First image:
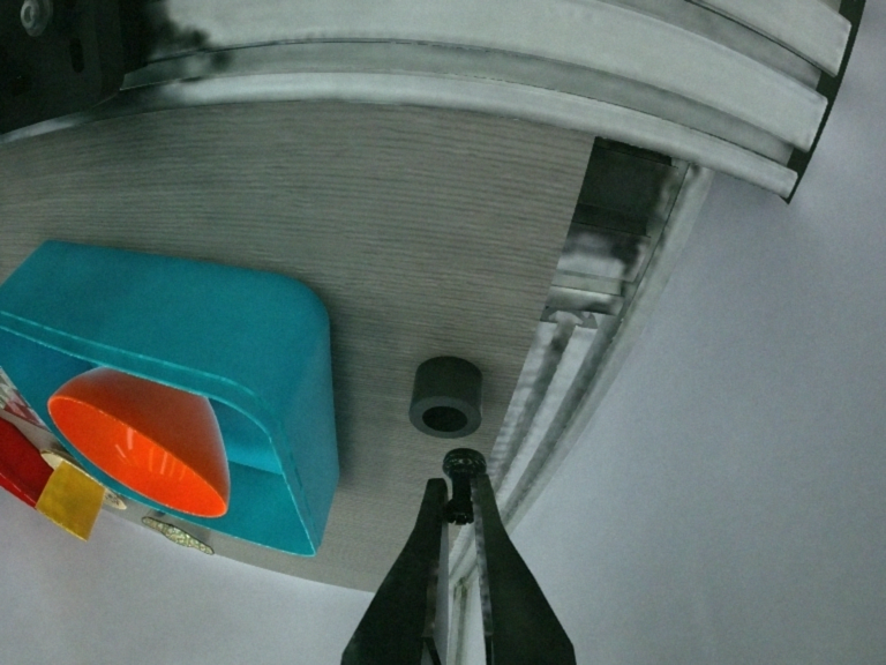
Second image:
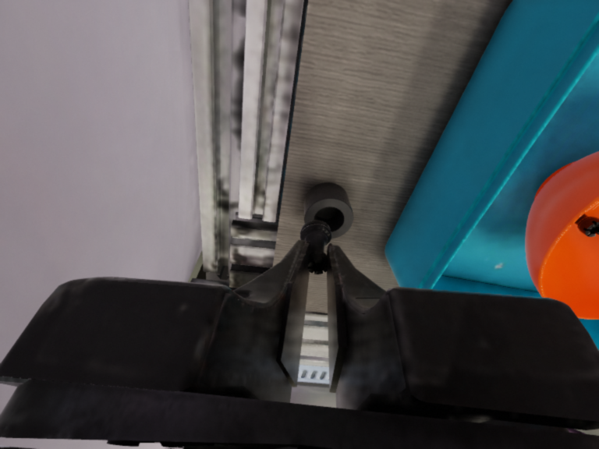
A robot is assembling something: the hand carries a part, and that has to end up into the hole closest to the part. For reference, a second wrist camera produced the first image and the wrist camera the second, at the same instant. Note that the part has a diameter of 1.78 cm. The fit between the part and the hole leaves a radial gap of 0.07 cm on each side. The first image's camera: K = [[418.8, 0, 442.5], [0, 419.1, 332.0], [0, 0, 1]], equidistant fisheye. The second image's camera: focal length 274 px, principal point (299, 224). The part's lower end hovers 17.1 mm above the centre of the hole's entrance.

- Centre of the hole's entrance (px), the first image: (444, 419)
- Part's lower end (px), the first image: (465, 459)
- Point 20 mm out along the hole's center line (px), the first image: (440, 460)
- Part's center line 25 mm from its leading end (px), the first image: (460, 514)
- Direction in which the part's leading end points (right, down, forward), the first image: [0.11, -0.61, 0.79]
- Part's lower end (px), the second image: (315, 231)
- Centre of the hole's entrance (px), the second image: (329, 219)
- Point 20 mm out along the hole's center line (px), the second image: (332, 239)
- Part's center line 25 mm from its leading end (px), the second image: (318, 264)
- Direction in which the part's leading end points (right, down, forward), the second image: [-0.01, -0.64, 0.76]
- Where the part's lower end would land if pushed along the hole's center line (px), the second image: (314, 215)
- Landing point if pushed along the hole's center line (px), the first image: (467, 424)

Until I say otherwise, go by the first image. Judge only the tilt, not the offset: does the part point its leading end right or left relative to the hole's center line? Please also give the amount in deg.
Right, 1°

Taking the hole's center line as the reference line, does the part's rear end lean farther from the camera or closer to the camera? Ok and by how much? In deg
Closer, 6°

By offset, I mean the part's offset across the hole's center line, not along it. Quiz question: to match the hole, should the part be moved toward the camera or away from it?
Toward it

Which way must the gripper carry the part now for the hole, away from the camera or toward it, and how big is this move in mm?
Toward the camera, 2.6 mm.
